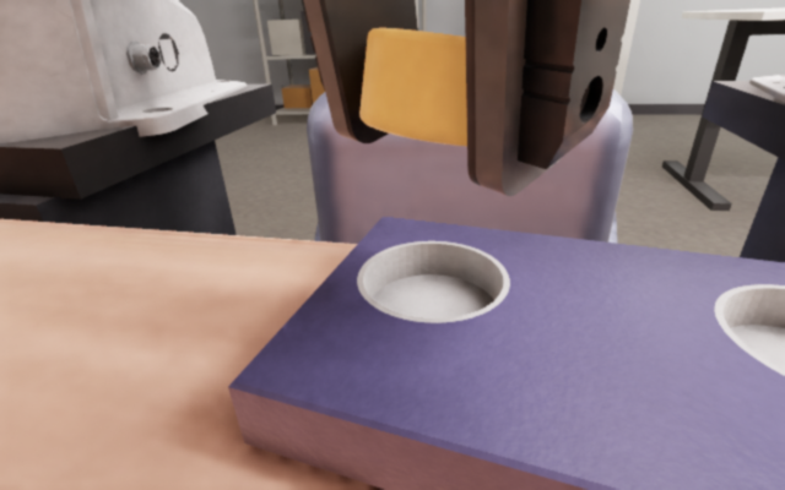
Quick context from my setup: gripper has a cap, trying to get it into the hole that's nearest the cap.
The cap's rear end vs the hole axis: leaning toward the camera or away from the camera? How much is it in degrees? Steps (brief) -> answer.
Leading end at (437,130)
10 mm back along its center line: (446,76)
If it were straight, that would be at (438,76)
The difference has a component of 0.6 px away from the camera
At about 0.68 px/mm, that's 0.6 / 0.68 = 0.9 mm
Its rear end leans asin(0.9 / 10) = 5° that way, so its leading end points toward the camera
=> away, 5°
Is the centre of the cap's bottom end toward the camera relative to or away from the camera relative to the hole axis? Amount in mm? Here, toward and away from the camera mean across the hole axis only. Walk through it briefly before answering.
Leading end at (437,130), hole at (432,275)
Gap along the axis ≈ 33.7 mm
Pushed straight in, it lands at (435,276)
Its miss has a component of 0.6 px toward the camera
Scale that way ≈ 2.28 px/mm
Offset = 0.6 / 2.28 = 0.3 mm
=> toward, 0.3 mm
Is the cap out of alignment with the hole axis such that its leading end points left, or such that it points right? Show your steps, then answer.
Leading end at (437,130)
10 mm back along its center line: (446,76)
If it were straight, that would be at (438,76)
The difference has a component of 8.3 px right
At about 5.4 px/mm, that's 8.3 / 5.4 = 1.5 mm
Its rear end leans asin(1.5 / 10) = 9° that way, so its leading end points left
=> left
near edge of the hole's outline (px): (431,318)
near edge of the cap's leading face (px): (439,144)
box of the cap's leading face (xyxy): [359, 116, 517, 149]
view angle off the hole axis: 58°
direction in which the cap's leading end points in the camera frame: [-0.13, 0.91, 0.40]
